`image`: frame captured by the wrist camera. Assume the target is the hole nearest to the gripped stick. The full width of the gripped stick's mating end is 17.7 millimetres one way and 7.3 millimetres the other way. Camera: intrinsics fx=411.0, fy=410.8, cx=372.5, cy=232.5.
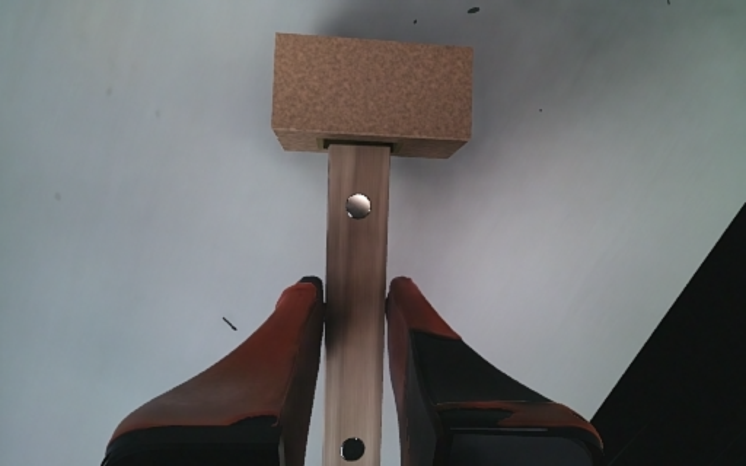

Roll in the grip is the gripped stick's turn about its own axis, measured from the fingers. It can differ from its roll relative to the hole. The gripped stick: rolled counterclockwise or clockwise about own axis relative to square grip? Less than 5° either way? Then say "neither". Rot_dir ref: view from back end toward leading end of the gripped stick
Clockwise
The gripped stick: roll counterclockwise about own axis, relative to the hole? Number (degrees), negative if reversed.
-6
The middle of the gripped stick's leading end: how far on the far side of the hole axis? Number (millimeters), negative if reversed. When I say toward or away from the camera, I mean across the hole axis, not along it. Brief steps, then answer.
Leading end at (358, 146), hole at (359, 146)
Gap along the axis ≈ 0.9 mm
Pushed straight in, it lands at (359, 143)
Its miss has a component of 2.9 px towards the camera
Scale that way ≈ 0.87 px/mm
Offset = 2.9 / 0.87 = 3.3 mm
Answer: -3.3
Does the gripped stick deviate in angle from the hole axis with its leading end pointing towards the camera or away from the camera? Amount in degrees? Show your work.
If it were straight, the gripped stick would be seen about 75° from end-on
It's seen about 83° from end-on
Its back end leans 83 - 75 = 8° away from the camera, so its leading end points towards the camera
Answer: 8° towards
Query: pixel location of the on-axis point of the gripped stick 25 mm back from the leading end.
(356, 230)
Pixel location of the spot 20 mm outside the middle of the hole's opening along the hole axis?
(357, 211)
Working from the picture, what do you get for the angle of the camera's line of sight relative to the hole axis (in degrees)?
75
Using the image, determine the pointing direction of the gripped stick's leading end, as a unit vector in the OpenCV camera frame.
[0.03, -1.00, -0.08]
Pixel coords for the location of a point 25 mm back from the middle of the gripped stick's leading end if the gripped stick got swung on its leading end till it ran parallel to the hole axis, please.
(356, 230)
